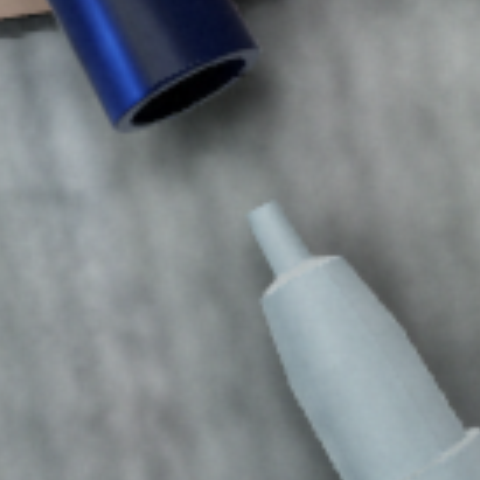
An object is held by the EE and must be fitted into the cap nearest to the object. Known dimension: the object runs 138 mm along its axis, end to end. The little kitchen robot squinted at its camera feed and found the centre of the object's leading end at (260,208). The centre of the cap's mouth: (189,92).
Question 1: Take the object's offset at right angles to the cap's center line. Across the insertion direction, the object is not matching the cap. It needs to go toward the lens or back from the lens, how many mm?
Toward the lens, 2.2 mm.
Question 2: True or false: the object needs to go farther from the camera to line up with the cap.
False
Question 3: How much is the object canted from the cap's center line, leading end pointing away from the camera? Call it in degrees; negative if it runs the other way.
0
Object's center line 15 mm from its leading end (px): (345,356)
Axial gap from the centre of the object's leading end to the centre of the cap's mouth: 11.8 mm
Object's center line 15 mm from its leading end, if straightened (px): (345,355)
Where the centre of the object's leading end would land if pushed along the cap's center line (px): (196,94)
